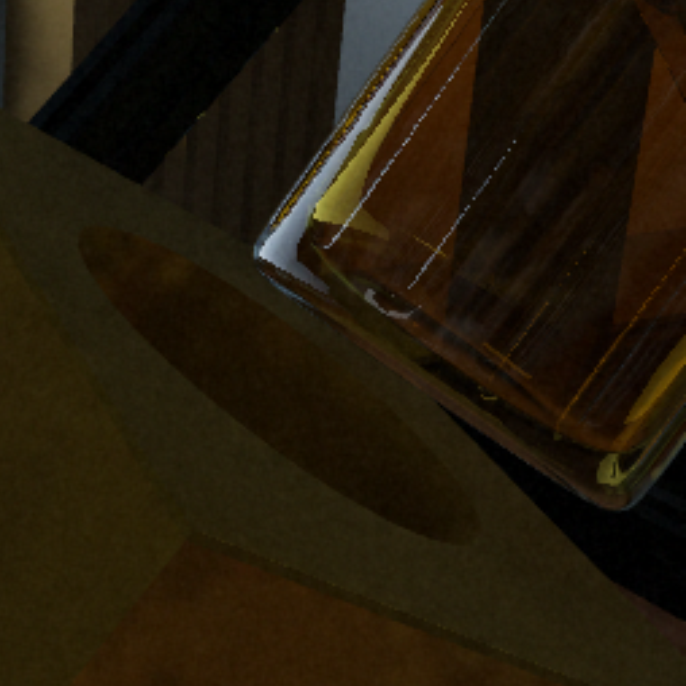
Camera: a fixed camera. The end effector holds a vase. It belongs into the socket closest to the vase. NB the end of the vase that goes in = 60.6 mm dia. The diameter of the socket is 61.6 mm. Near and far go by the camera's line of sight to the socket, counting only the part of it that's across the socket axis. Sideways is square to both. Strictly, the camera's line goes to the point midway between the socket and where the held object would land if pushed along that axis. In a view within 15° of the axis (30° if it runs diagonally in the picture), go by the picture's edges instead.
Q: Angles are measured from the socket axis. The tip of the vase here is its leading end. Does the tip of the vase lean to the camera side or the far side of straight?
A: It leans to the camera side, by 11°.
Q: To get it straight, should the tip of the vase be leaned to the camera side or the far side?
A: Lean it 11° to the far side.
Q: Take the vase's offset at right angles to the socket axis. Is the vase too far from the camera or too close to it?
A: Too far from the camera, by 21.2 mm.
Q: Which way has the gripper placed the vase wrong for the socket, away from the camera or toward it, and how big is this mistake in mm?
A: Away from the camera, 21.2 mm.
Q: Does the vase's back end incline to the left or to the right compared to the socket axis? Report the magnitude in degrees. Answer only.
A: 3° left
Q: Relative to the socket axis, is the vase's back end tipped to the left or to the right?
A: left
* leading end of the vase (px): (421, 386)
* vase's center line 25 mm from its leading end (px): (529, 238)
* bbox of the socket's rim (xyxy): [78, 225, 481, 543]
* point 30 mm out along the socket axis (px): (426, 182)
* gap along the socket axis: 0.0063 m
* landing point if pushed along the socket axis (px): (392, 420)
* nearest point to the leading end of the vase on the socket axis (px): (306, 333)
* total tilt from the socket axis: 12°
